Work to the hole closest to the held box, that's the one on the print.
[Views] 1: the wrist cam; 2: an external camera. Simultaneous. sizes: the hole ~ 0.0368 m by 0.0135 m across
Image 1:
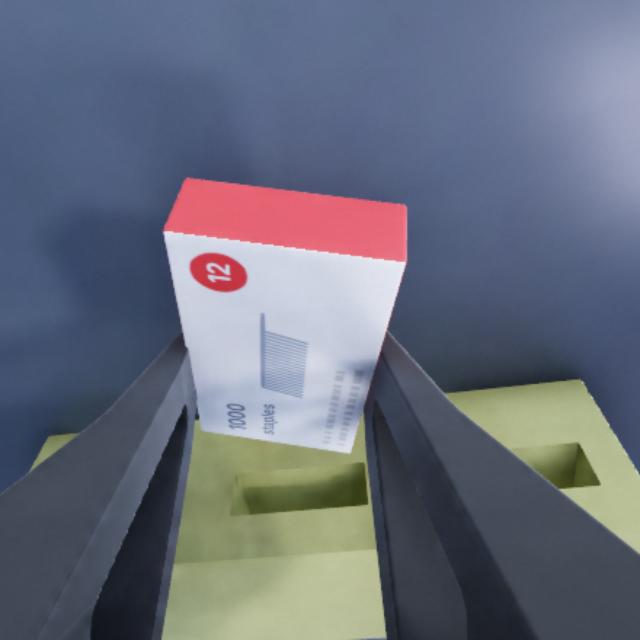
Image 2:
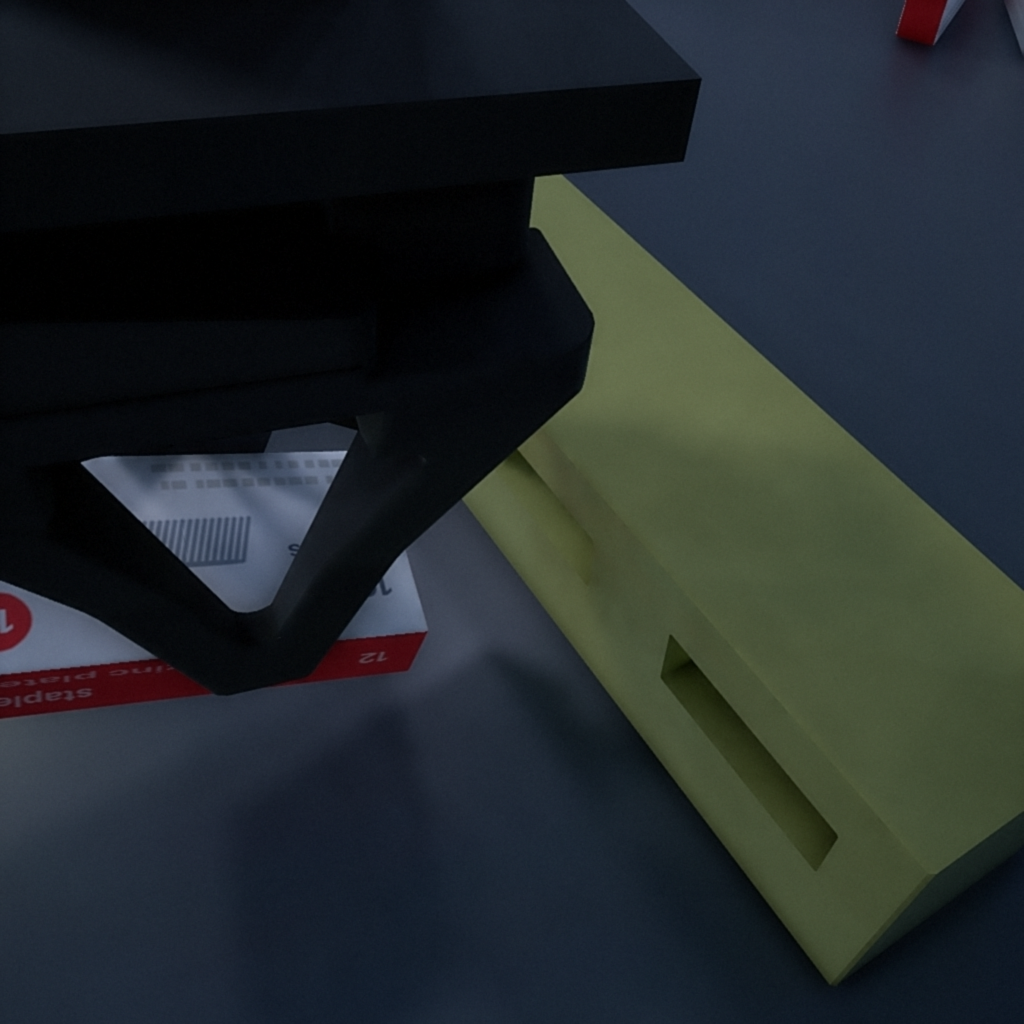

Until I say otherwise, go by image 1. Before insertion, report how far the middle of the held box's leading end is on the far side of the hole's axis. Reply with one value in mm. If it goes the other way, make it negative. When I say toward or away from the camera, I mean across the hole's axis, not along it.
0

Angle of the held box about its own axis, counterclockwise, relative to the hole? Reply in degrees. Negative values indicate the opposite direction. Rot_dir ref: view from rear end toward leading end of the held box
-7

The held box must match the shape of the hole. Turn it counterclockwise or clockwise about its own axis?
counterclockwise

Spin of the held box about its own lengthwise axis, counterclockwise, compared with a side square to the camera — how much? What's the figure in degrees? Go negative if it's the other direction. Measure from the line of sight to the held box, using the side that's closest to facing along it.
-7

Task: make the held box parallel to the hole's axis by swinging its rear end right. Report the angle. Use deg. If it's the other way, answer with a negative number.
-8

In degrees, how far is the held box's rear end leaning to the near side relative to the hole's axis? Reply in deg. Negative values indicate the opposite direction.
+20

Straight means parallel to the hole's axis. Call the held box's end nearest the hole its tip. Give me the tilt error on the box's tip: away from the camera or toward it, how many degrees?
Away from the camera, 20°
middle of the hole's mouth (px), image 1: x=298, y=488
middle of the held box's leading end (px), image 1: x=279, y=418
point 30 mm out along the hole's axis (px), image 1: x=277, y=409
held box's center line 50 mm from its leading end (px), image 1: x=285, y=288
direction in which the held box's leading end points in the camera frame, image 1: [-0.04, 0.66, 0.75]
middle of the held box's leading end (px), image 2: x=393, y=557
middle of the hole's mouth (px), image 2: x=531, y=492
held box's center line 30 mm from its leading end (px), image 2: x=207, y=570
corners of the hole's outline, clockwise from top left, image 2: x=477, y=400, x=593, y=540, x=588, y=588, x=479, y=451
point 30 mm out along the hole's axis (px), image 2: x=378, y=565
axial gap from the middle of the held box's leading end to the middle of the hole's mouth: 27 mm
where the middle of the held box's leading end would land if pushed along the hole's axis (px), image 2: x=531, y=491
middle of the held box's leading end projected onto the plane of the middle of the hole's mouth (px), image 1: x=298, y=489
